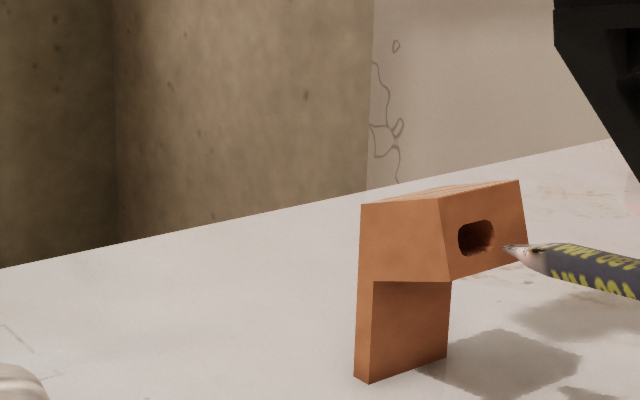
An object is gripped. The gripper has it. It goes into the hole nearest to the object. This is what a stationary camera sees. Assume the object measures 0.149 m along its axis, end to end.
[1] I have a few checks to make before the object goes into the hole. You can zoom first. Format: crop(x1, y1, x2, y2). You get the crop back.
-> crop(380, 120, 610, 350)
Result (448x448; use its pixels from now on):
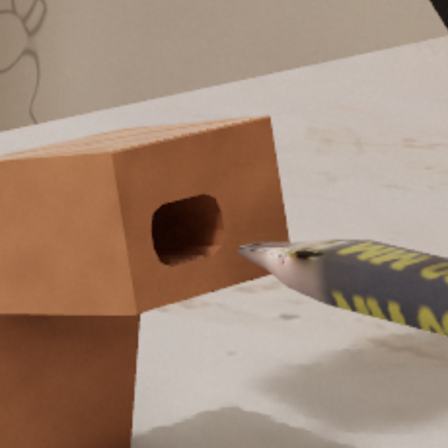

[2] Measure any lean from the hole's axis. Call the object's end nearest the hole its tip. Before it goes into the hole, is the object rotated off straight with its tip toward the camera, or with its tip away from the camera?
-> It's rotated with its tip toward the camera.

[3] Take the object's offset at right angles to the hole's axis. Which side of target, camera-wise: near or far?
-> Far.

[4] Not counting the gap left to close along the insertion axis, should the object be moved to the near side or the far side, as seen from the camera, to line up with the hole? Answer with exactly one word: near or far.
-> near

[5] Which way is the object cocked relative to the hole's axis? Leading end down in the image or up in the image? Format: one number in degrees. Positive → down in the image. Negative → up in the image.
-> -11.8

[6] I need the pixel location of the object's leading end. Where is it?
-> [248, 248]

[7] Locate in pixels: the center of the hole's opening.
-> [188, 229]

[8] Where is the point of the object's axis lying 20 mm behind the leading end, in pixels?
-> [357, 275]

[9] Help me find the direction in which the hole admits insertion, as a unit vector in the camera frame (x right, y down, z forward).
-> [-0.60, 0.05, 0.80]

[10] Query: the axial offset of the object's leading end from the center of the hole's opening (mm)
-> 4.1

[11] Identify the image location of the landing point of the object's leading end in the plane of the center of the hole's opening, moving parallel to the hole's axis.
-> [227, 248]

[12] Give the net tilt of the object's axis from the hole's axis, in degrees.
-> 11.9
